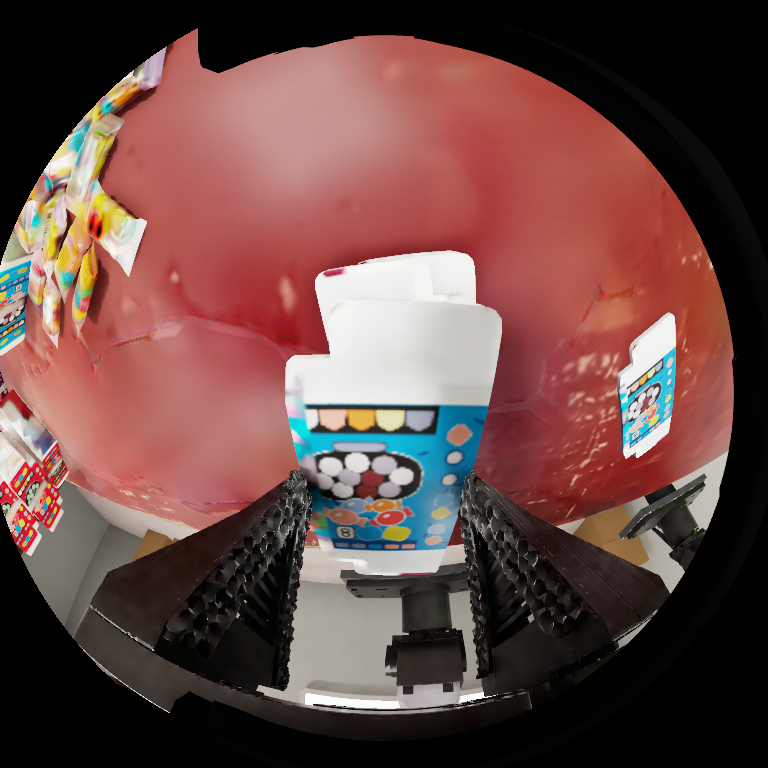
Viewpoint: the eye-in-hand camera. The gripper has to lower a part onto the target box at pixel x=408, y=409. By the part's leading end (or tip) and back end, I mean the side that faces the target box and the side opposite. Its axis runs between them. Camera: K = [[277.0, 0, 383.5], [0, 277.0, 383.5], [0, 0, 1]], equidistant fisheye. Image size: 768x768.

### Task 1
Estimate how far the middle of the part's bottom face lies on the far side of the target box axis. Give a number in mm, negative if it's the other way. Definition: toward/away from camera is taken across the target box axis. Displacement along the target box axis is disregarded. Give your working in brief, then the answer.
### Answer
Leading end at (384, 491), target box at (408, 409)
Gap along the axis ≈ 42.7 mm
Pushed straight on, it lands at (385, 418)
Its miss has a component of 7.9 px away from the camera
Scale that way ≈ 1.62 px/mm
Offset = 7.9 / 1.62 = 4.9 mm
Answer: 4.9

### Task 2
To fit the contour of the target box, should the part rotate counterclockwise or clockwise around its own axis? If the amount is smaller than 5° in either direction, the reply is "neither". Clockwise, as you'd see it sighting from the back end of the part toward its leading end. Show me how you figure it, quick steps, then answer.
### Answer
Across its leading end, its midline runs from (305, 487) to (463, 489)
Matched to the target box, that would run from (308, 495) to (464, 481)
So it's rolled about 9° clockwise
Answer: counterclockwise

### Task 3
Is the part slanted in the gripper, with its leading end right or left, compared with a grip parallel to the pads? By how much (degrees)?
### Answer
Unclear from this view: somewhere between 22° left and 8° right. A closer look or another angle would help.

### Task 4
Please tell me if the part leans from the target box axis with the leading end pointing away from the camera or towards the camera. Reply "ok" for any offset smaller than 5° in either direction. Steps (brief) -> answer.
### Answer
If it were straight, the part would be seen about 55° from end-on
It's seen about 48° from end-on
Its back end leans 55 - 48 = 7° towards the camera, so its leading end points away from the camera
Answer: away

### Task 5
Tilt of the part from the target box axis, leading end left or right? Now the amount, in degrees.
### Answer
1° left

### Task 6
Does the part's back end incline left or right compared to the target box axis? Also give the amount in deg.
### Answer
1° right
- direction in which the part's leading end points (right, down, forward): [0.01, -0.43, 0.90]
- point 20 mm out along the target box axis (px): (411, 438)
